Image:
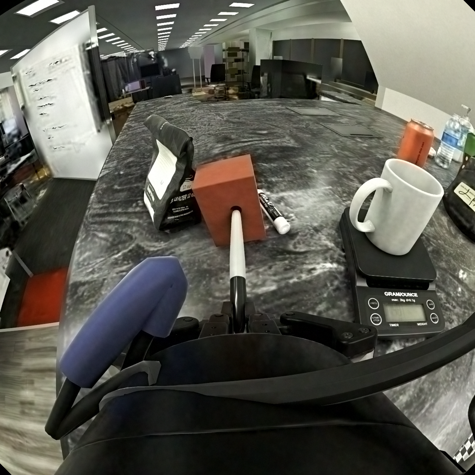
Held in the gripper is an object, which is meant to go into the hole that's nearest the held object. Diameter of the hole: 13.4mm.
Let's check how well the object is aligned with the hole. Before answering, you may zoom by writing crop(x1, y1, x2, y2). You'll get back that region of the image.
crop(190, 180, 290, 280)
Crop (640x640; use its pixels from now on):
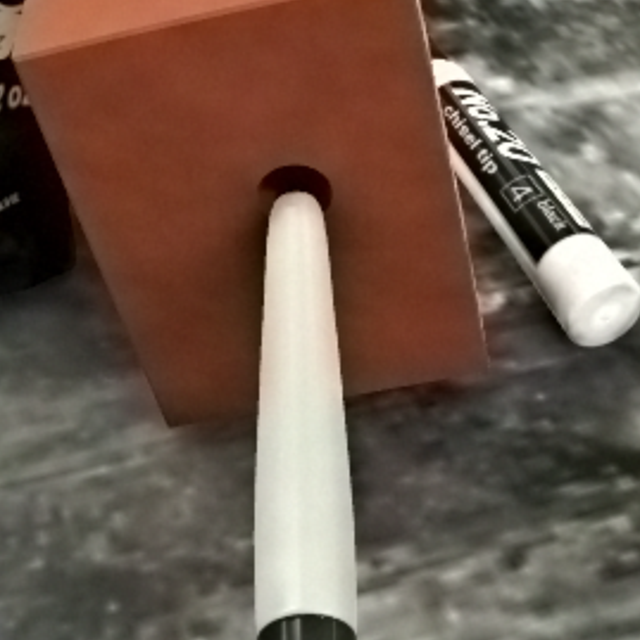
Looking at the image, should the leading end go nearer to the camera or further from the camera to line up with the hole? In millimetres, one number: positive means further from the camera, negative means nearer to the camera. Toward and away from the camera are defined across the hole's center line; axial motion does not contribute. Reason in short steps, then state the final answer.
Leading end at x=296, y=202, hole at x=294, y=195
Gap along the axis ≈ 1.7 mm
Pushed straight in, it lands at x=295, y=196
Its miss has a component of 1.4 px further from the camera
Scale that way ≈ 4.46 px/mm
Offset = 1.4 / 4.46 = 0.3 mm
Answer: -0.3
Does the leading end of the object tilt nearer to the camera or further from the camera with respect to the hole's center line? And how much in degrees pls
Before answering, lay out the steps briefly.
Leading end at x=296, y=202
50 mm back along its center line: x=301, y=424
If it were straight, that would be at x=305, y=410
The difference has a component of 14.4 px further from the camera
At about 4.53 px/mm, that's 14.4 / 4.53 = 3.2 mm
Its rear end leans asin(3.2 / 50) = 4° that way, so its leading end points nearer to the camera
Answer: 4° nearer
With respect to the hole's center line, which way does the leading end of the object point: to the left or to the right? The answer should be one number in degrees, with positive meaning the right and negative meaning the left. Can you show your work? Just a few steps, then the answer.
Leading end at x=296, y=202
50 mm back along its center line: x=301, y=424
If it were straight, that would be at x=305, y=410
The difference has a component of 4.8 px to the left
At about 6.67 px/mm, that's 4.8 / 6.67 = 0.7 mm
Its rear end leans asin(0.7 / 50) = 1° that way, so its leading end points to the right
Answer: +1
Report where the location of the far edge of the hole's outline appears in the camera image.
x=295, y=224
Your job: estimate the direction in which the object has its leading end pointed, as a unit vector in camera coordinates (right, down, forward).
[-0.02, -0.75, 0.66]
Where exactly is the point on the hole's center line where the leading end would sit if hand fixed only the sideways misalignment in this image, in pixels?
x=294, y=201
